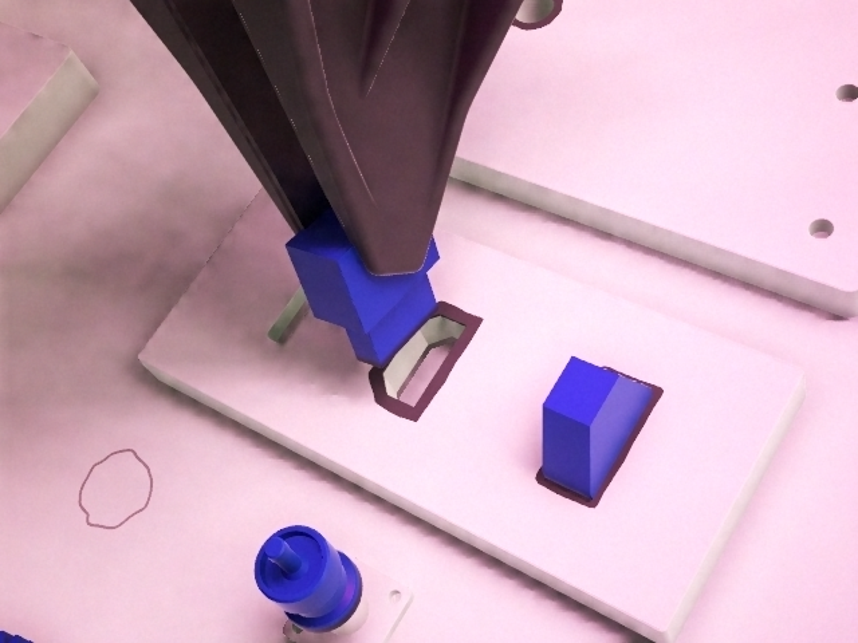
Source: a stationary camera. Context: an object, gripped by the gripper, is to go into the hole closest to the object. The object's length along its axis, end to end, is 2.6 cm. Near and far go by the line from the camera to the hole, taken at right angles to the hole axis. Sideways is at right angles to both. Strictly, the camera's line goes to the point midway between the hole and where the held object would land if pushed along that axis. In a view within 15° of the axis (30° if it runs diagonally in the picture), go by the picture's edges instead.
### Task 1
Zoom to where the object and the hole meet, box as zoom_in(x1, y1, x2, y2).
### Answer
zoom_in(260, 230, 500, 470)
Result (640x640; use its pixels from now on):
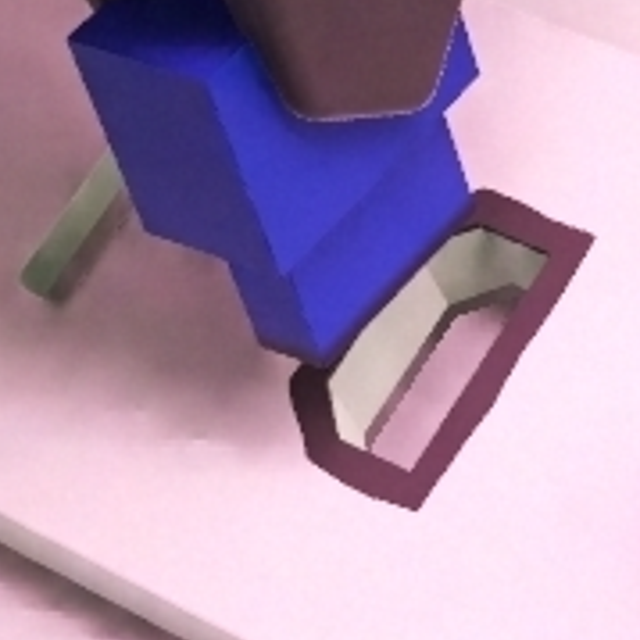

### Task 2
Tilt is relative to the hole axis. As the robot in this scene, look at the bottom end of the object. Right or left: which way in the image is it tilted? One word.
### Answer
left

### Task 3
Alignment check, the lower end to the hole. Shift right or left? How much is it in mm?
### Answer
1.6 mm right

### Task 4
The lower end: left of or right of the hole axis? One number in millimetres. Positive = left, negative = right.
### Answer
1.6

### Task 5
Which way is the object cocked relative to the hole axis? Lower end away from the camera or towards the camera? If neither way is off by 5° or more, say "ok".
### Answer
towards

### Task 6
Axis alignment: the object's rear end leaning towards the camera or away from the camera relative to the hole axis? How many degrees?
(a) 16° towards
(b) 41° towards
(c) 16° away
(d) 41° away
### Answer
c

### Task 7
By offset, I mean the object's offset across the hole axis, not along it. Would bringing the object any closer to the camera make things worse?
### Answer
No
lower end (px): (358, 273)
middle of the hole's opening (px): (424, 335)
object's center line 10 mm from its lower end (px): (317, 159)
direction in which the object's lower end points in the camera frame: [0.25, 0.74, 0.63]

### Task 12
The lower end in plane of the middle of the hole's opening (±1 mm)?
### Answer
no
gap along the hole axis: 7.8 mm
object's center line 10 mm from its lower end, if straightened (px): (310, 197)
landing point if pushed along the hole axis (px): (393, 329)
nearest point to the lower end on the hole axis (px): (390, 279)
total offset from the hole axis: 2.4 mm
